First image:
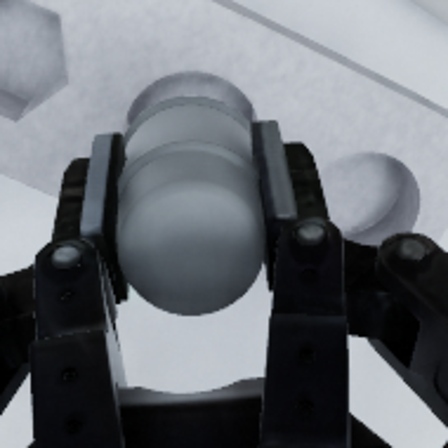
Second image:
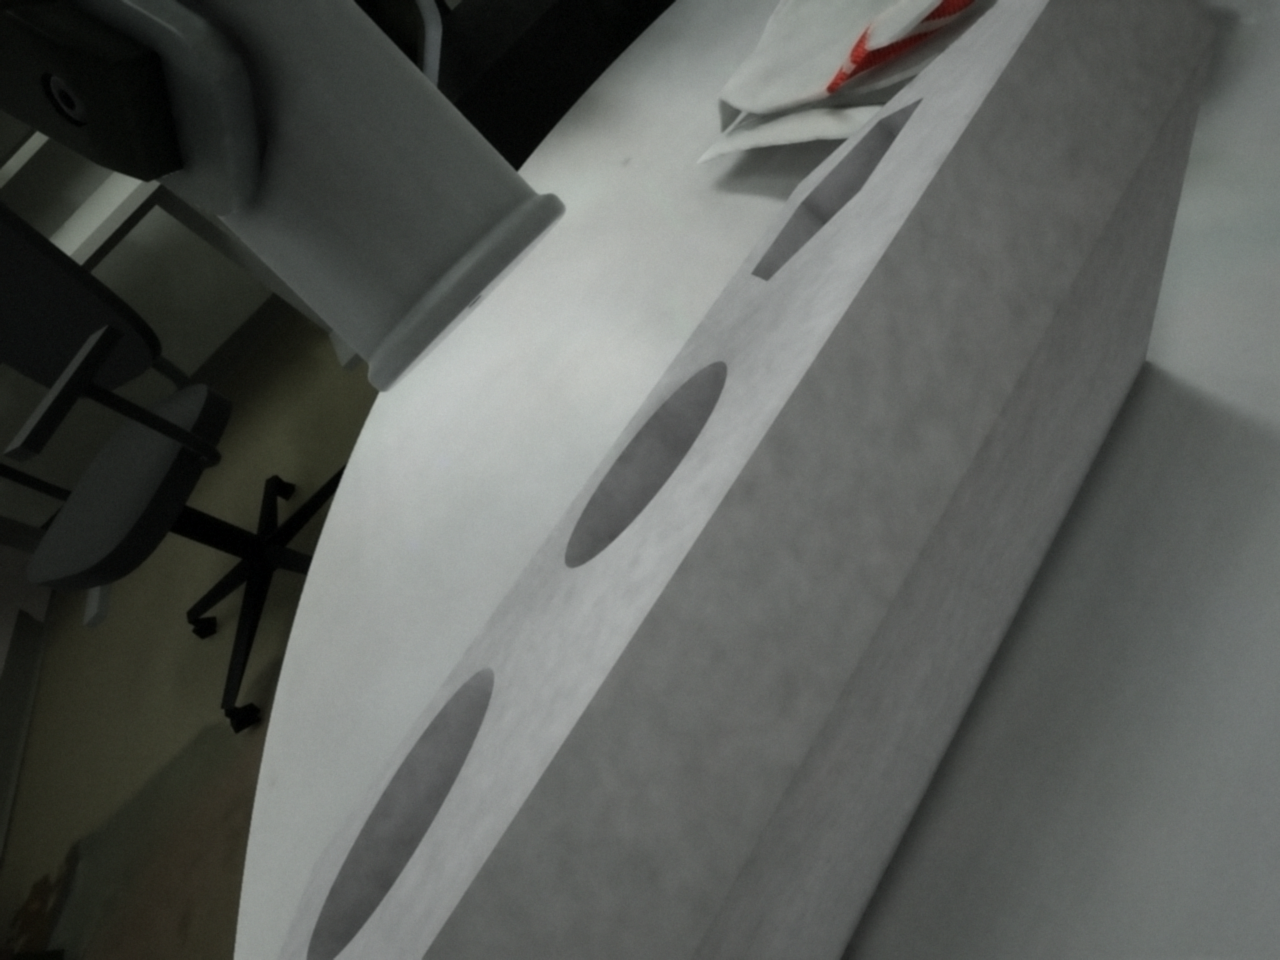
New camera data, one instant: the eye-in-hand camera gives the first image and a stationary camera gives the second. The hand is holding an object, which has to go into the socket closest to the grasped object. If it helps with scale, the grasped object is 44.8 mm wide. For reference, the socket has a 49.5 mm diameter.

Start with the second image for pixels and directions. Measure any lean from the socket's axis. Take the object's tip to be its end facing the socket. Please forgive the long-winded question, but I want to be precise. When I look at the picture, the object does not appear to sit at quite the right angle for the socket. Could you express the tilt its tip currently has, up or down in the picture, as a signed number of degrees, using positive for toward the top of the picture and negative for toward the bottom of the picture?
-8°
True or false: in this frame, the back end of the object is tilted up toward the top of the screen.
True
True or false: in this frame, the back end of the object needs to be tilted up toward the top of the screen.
False
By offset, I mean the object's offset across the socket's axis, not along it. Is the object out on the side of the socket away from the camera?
No
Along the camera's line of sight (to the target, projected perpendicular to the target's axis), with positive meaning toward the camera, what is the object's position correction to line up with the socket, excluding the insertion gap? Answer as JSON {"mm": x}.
{"mm": -3.8}
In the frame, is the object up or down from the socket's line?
It's up from the line in the frame.
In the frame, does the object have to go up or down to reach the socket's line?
It has to go down in the frame.
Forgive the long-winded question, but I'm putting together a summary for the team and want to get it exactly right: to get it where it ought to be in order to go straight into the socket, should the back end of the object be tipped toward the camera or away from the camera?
Away
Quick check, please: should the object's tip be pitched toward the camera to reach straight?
Yes
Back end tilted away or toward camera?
toward
